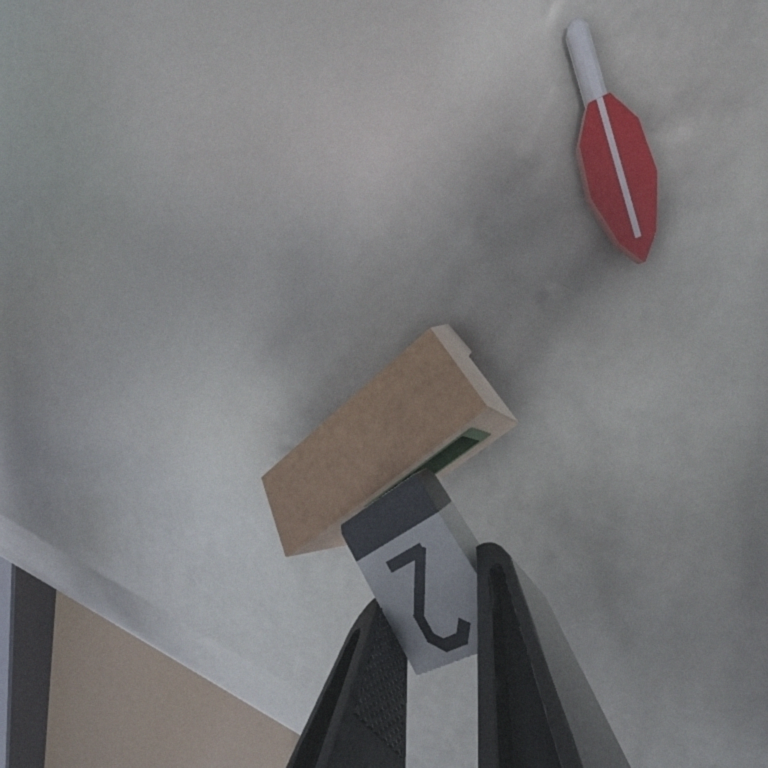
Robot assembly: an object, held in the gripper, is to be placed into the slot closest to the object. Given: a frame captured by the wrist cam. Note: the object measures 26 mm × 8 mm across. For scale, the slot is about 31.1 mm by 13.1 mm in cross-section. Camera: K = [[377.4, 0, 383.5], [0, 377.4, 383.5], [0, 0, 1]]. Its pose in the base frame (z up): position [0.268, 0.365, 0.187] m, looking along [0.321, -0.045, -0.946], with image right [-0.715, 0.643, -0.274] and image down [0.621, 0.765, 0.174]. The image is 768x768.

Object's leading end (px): (382, 497)
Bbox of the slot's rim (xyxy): [374, 435, 480, 500]
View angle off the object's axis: 87 degrees
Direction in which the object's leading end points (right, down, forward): [-0.52, -0.80, 0.29]
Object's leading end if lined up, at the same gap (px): (435, 485)
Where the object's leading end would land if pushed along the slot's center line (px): (374, 479)
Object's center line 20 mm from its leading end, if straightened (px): (423, 583)
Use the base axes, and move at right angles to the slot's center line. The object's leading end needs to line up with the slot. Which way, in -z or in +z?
-z
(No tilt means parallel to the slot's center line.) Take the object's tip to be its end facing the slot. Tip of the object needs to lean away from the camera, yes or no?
Yes
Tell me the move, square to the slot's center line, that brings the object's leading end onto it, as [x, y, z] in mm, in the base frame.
[-5.2, 9.5, -17.2]
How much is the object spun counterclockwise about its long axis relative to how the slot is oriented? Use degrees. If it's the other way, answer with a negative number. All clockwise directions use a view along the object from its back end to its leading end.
6
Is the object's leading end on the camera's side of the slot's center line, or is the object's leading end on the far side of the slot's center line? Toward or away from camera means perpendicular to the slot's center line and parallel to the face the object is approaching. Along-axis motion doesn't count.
Camera's side
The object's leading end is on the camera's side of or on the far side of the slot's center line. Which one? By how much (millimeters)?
15.3 mm to the camera's side
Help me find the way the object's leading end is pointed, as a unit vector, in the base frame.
[-0.03, -0.96, -0.27]
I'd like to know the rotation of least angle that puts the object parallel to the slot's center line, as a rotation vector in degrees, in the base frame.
[13, -1, 2]
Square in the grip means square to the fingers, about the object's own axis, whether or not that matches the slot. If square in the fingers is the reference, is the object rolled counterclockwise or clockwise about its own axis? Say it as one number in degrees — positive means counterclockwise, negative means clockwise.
6
